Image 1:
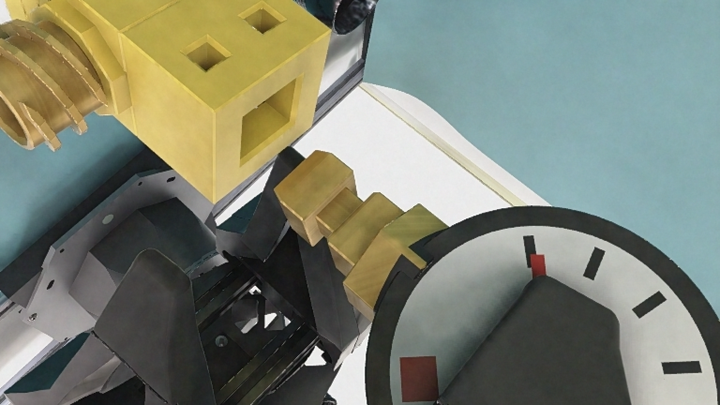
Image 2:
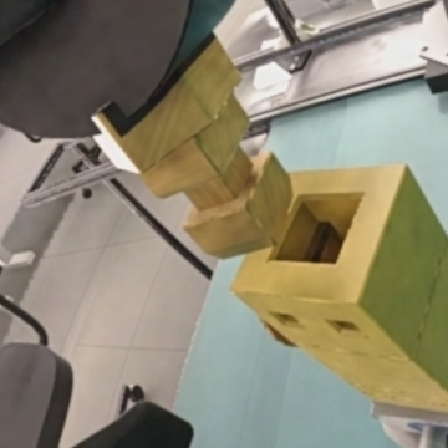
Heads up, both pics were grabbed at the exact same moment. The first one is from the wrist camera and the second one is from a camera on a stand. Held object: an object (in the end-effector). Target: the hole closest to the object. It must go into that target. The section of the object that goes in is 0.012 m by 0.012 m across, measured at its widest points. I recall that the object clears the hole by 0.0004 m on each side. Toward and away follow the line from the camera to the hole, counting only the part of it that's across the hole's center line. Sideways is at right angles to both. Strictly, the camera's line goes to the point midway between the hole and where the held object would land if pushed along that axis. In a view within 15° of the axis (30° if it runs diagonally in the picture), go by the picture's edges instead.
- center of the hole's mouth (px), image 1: (271, 120)
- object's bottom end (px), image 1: (299, 181)
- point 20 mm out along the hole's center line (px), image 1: (360, 194)
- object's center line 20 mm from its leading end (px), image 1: (384, 253)
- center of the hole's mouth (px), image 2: (315, 227)
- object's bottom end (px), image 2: (258, 228)
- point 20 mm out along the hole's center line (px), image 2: (245, 141)
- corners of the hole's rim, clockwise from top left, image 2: (299, 196), (361, 194), (334, 263), (269, 259)
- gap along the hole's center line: 9.1 mm
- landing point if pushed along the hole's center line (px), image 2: (291, 262)
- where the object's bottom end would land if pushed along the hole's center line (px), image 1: (261, 149)
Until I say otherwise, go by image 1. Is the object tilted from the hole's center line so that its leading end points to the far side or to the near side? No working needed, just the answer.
far side
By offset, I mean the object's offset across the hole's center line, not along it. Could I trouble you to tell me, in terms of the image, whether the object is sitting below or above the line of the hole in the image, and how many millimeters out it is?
Below, 4.9 mm
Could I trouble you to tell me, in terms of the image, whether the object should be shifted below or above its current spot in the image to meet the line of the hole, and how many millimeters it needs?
Above, 4.9 mm
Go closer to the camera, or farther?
Closer.
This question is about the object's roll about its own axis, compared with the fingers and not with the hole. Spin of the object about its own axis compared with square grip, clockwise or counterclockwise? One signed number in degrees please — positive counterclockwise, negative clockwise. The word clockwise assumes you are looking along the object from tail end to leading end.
+8
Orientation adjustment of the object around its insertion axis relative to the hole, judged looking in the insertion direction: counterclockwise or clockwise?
clockwise
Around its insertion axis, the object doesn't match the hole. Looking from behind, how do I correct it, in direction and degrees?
Clockwise by 15°
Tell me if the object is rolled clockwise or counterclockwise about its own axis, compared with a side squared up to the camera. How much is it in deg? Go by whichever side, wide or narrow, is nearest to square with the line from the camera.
14° clockwise
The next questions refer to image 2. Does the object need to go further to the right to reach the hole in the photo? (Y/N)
Y
